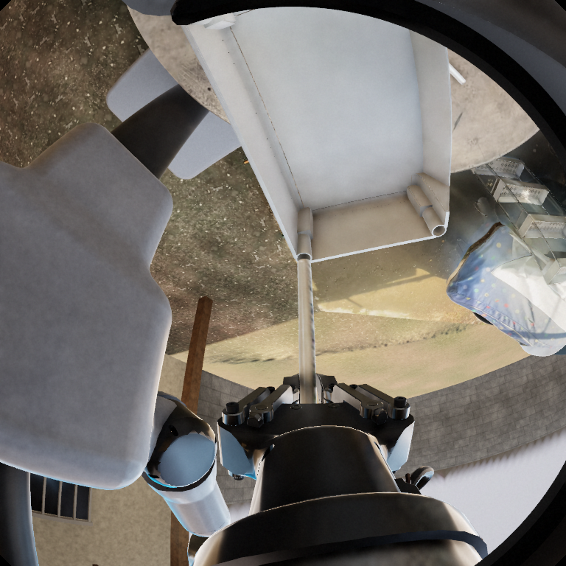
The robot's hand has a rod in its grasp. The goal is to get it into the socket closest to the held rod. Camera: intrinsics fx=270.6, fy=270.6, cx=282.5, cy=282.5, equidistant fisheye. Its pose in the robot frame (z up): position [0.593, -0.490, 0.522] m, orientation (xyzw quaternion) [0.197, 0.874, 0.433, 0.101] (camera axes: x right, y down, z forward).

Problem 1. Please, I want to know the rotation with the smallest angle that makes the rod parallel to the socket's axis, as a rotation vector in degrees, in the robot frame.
[3, -2, 0]

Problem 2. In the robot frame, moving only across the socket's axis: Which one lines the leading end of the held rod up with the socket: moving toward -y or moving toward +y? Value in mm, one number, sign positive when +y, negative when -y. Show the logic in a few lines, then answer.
Move to the right ≈ -0.1 mm, along [-0.94, 0.34, 0.00]
Move further from the camera ≈ 3.8 mm, along [0.34, 0.94, 0.00]
y: -0.1 × 0.34 + 3.8 × 0.94 = 3.5 mm
Answer: 3.5

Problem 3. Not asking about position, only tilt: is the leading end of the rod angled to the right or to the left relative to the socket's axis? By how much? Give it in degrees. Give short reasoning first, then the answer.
Leading end at [304, 262]
50 mm back along its center line: [305, 304]
If it were straight, that would be at [306, 302]
The difference has a component of 0.7 px to the left
At about 1.06 px/mm, that's 0.7 / 1.06 = 0.7 mm
Its tail end leans asin(0.7 / 50) = 1° that way, so its leading end points to the right
Answer: Right, 1°

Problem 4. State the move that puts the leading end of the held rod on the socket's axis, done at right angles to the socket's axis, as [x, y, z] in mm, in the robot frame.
[1.4, 3.6, 0.0]

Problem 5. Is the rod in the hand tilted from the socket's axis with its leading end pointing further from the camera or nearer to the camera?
Nearer

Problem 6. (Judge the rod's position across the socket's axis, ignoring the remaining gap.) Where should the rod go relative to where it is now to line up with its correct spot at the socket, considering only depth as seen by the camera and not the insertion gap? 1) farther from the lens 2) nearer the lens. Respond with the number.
1

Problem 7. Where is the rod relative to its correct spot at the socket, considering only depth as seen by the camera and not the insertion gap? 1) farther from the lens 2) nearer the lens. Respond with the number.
2

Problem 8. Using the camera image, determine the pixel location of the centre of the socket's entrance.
[303, 258]

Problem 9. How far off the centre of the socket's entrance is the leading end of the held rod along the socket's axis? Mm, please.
9.5 mm

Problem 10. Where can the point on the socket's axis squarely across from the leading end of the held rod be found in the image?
[304, 265]

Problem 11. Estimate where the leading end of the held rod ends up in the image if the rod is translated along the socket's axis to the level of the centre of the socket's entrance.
[303, 256]
